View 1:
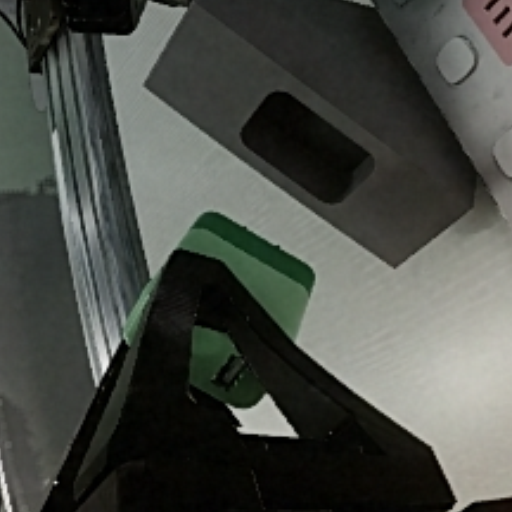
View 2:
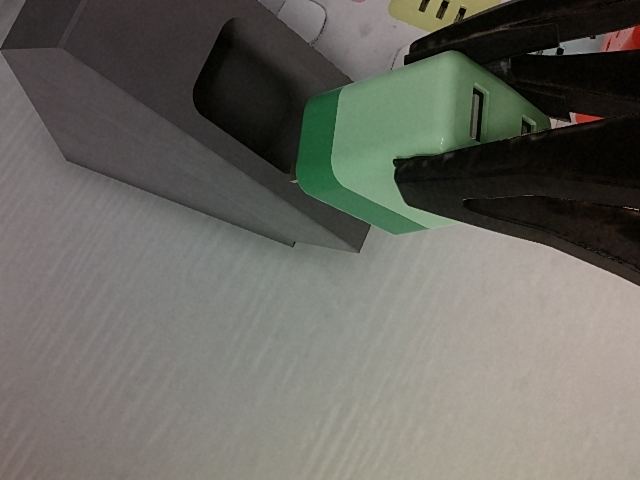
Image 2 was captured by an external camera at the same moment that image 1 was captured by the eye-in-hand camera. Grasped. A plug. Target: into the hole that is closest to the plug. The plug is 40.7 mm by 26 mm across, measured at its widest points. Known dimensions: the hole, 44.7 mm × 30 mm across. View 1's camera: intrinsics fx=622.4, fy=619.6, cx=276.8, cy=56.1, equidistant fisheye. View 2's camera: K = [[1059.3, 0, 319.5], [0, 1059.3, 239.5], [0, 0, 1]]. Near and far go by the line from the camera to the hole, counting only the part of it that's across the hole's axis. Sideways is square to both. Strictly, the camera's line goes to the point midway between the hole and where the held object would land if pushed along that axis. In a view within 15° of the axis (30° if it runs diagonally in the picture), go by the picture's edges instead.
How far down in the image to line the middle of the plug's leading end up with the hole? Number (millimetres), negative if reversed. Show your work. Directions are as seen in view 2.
Leading end at [309, 180], hole at [265, 97]
Gap along the axis ≈ 27.8 mm
Pushed straight in, it lands at [245, 172]
Its miss has a component of 75.9 px down in the image
Scale that way ≈ 3.57 px/mm
Offset = 75.9 / 3.57 = 21.3 mm
Answer: -21.3

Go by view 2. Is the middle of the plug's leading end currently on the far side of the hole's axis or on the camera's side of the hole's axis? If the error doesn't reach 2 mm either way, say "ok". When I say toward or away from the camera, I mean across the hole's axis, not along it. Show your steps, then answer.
View 2: leading end at [309, 180], hole at [265, 97]
View 1: leading end at [258, 241], hole at [306, 150]
Let g be the gap along the axis, d the offset away from view 2's camera, and s the offset downward in view 2
s ≈ 21.3 mm
In view 2 it looks 12.0 mm out along the axis: 0.61 g + 0.79 d - 0.05 s = 12.0
In view 1 it looks 34.5 mm out along the axis: 0.63 g - 0.19 d + 0.76 s = 34.5
Solving: g = 27.6 mm, d = -4.8 mm
Answer: camera's side

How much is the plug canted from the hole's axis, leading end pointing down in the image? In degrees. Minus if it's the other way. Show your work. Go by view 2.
Leading end at [309, 180]
50 mm back along its center line: [462, 140]
If it were straight, that would be at [452, 197]
The difference has a component of 56.8 px up in the image
At about 4.42 px/mm, that's 56.8 / 4.42 = 12.9 mm
Its rear end leans asin(12.9 / 50) = 15° that way, so its leading end points down in the image
Answer: 15

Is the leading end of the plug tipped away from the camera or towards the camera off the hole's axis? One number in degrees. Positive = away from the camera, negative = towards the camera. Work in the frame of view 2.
-4

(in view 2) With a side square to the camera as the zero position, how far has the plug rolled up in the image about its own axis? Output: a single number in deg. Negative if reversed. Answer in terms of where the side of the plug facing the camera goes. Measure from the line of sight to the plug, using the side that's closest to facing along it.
30

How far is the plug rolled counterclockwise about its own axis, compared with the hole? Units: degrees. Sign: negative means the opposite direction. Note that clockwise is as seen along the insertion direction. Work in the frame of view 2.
8

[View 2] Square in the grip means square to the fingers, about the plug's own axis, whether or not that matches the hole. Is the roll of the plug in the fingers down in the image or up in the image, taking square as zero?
down
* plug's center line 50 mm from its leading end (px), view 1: [213, 329]
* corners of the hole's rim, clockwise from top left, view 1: [276, 83], [383, 162], [333, 210], [233, 137]
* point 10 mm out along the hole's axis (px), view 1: [297, 167]
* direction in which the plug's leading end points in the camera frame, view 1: [0.22, -0.21, 0.95]
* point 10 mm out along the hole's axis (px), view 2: [287, 98]
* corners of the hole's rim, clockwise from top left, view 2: [231, 7], [336, 92], [295, 181], [185, 103]
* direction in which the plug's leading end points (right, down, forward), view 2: [-0.70, 0.14, 0.70]
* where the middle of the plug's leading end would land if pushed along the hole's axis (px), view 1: [285, 191]

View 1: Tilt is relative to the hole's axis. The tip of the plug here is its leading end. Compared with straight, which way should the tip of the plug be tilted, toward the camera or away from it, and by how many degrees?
Toward the camera, 15°
